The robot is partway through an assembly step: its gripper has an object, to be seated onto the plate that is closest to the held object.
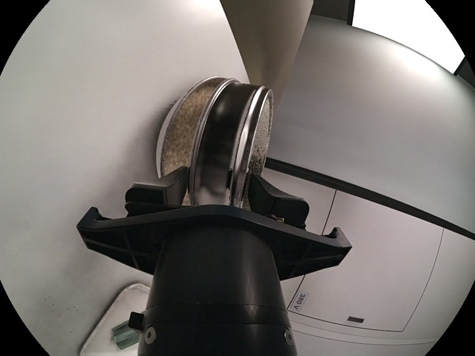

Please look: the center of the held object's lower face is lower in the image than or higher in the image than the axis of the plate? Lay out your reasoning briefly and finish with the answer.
Leading end at (224, 155), plate at (216, 150)
Gap along the axis ≈ 21.0 mm
Pushed straight on, it lands at (212, 152)
Its miss has a component of 3.0 px toward the bottom of the picture
Scale that way ≈ 0.68 px/mm
Offset = 3.0 / 0.68 = 4.4 mm
Final answer: lower

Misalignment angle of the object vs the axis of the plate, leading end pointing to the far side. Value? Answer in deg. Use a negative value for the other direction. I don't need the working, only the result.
-9

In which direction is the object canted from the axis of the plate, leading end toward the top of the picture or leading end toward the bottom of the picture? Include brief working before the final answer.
Leading end at (224, 155)
30 mm back along its center line: (245, 160)
If it were straight, that would be at (244, 161)
The difference has a component of 1.9 px toward the top of the picture
At about 0.75 px/mm, that's 1.9 / 0.75 = 2.5 mm
Its rear end leans asin(2.5 / 30) = 5° that way, so its leading end points toward the bottom of the picture
Final answer: down

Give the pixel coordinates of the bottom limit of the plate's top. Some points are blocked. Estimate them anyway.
(198, 217)

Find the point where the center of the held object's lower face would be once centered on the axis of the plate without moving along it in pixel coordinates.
(229, 153)
